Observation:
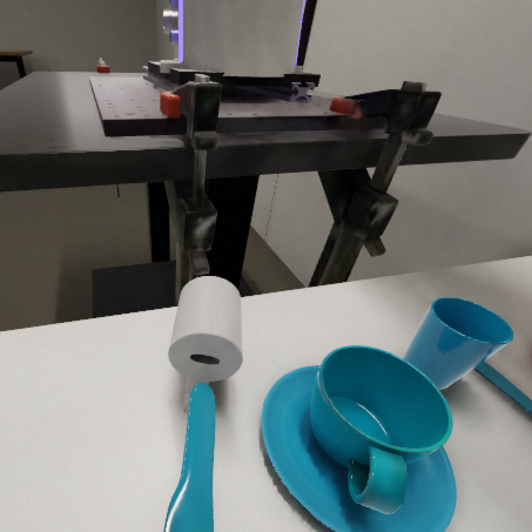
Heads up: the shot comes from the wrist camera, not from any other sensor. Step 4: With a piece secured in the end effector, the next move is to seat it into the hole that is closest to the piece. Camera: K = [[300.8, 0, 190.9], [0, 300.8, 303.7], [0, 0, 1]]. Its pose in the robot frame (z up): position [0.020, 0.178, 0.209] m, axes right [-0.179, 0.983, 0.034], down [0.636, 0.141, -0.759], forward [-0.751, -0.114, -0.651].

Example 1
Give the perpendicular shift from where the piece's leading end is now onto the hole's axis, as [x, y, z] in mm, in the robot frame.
[0.0, -0.2, 5.4]
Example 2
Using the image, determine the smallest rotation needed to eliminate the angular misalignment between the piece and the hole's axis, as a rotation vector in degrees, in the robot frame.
[0, 5, -1]
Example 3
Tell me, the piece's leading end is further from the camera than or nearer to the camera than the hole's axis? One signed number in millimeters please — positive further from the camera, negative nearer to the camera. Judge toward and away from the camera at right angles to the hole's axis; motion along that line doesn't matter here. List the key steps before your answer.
Leading end at (203,383), hole at (204,359)
Gap along the axis ≈ 10.5 mm
Pushed straight in, it lands at (204,366)
Its miss has a component of 6.8 px further from the camera
Scale that way ≈ 1.26 px/mm
Offset = 6.8 / 1.26 = 5.4 mm
Answer: 5.4
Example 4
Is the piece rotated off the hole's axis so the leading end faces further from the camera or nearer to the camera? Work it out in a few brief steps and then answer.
If it were straight, the piece would be seen about 55° from end-on
It's seen about 50° from end-on
Its back end leans 55 - 50 = 5° nearer to the camera, so its leading end points further from the camera
Answer: further
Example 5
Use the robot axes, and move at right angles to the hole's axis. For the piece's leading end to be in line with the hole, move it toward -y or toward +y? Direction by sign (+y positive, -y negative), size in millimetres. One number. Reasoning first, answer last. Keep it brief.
Move to the right ≈ -0.1 mm, along [-0.08, 1.00, 0.01]
Move further from the camera ≈ -5.4 mm, along [0.00, 0.01, -1.00]
y: -0.1 × 1.0 + -5.4 × 0.01 = -0.2 mm
Answer: -0.2
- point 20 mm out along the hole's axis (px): (201,394)
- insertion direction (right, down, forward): [0.10, -0.64, 0.76]
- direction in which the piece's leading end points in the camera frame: [0.08, -0.58, 0.81]
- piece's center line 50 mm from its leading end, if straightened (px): (192,502)
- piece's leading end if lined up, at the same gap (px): (203,376)
